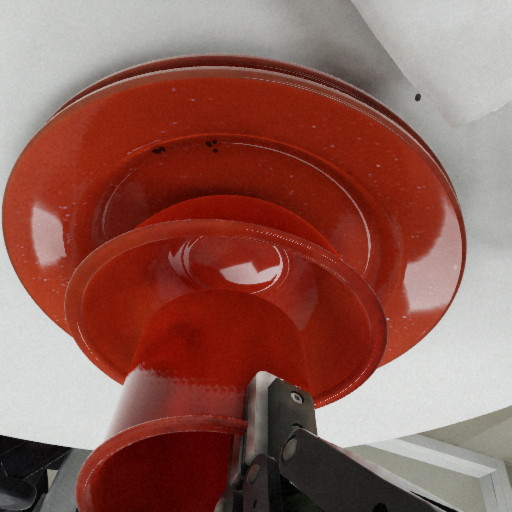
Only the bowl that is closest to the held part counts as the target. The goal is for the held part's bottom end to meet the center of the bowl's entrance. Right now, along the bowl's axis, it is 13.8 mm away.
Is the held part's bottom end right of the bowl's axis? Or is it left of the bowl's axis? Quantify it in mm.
right, 1 mm
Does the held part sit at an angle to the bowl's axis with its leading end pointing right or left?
left
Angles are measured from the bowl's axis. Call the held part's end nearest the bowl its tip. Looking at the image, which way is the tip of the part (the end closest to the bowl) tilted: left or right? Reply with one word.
left
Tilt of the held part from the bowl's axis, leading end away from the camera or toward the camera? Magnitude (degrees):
away, 14°
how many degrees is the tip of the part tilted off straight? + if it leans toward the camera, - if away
-14°
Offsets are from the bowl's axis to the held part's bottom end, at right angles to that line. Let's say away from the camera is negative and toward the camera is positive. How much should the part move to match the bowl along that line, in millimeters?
-12 mm
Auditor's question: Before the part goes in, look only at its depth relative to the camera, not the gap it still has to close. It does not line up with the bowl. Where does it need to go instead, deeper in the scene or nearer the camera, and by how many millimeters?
Deeper in the scene, 12 mm
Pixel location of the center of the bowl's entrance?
(223, 342)
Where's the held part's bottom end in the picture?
(222, 352)
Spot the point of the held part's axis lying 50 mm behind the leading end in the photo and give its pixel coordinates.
(214, 437)
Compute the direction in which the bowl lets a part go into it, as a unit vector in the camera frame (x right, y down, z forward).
[0.07, -0.71, 0.70]
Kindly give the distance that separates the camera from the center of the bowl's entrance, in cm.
27.0 cm
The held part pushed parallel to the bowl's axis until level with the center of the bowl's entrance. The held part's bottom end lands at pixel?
(226, 329)
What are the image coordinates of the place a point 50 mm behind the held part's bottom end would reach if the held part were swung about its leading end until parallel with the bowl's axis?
(208, 453)
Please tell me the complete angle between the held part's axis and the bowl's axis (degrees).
14°
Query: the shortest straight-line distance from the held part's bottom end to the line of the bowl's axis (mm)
12 mm
